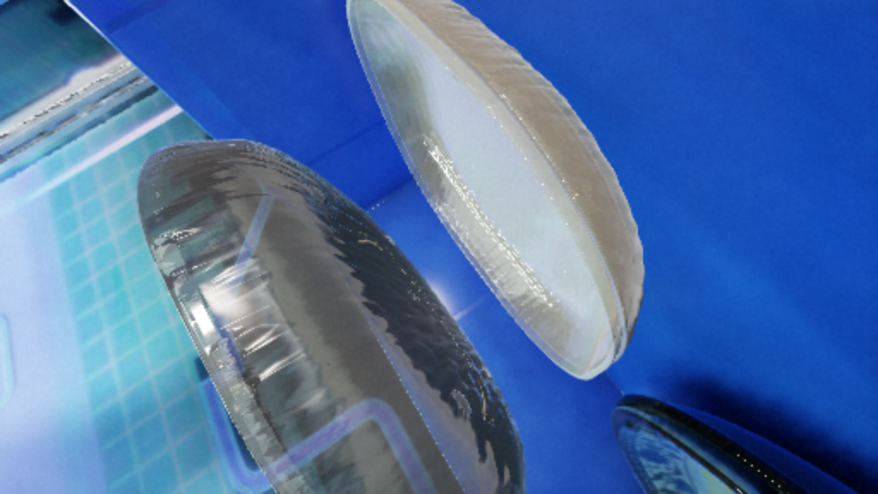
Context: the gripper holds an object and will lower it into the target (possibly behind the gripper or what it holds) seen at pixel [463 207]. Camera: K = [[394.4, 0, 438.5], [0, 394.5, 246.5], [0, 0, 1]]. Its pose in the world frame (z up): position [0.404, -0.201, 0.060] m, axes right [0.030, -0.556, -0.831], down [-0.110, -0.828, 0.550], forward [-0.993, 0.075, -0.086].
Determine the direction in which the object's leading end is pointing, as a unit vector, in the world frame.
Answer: [0.14, 0.08, -0.99]
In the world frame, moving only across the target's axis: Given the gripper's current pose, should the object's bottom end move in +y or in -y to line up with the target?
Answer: +y
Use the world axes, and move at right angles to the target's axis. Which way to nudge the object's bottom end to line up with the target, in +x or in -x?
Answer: -x
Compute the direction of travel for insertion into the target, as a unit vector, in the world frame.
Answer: [0.00, 0.00, -1.00]
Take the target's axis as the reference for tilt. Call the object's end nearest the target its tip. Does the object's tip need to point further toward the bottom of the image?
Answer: Yes
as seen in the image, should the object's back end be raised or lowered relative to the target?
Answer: it should be raised.
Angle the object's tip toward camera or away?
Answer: away
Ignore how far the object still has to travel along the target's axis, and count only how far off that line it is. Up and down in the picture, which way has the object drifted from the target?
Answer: Down
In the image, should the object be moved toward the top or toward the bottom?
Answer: Top
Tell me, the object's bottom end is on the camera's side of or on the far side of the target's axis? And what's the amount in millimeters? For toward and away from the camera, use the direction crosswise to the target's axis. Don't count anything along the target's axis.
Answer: Unclear from this view: probably between 18 mm to the camera's side and 4 mm to the camera's side. A closer look or another angle would help.
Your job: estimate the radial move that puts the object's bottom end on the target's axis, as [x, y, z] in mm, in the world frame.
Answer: [-13.9, 17.4, 0.0]
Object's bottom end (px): (418, 294)
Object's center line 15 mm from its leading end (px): (382, 323)
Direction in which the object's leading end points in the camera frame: [0.78, -0.62, -0.05]
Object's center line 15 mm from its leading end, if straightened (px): (379, 320)
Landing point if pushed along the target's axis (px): (497, 241)
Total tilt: 9°
